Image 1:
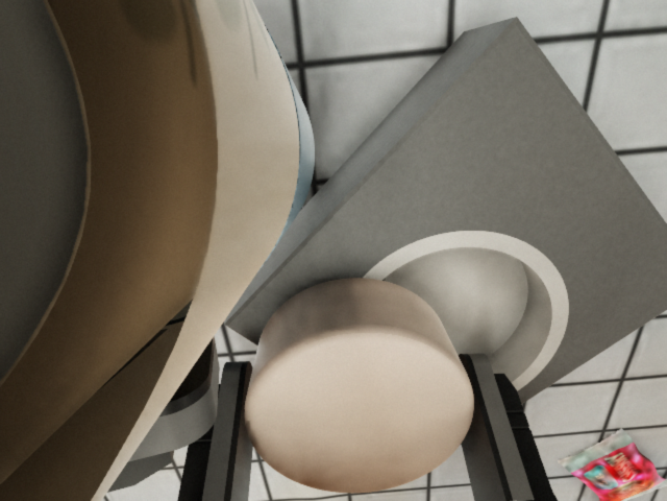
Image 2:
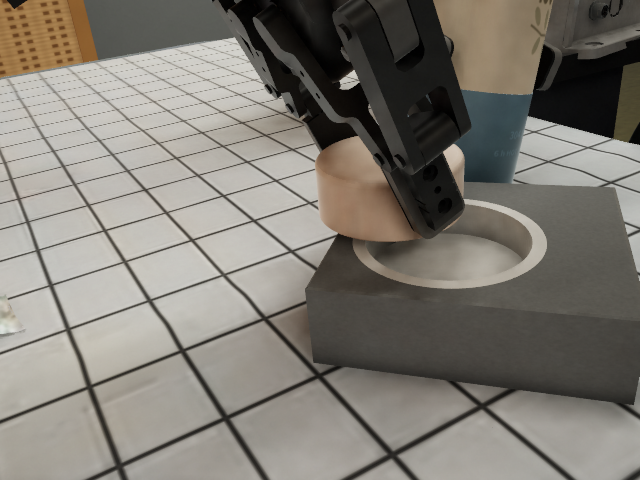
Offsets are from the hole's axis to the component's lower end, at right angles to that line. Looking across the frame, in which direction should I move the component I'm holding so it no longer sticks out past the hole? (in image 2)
To the right.
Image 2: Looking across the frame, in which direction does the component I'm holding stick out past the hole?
To the left.
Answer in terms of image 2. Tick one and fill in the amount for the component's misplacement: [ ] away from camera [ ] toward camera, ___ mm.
Away from camera, 24.1 mm
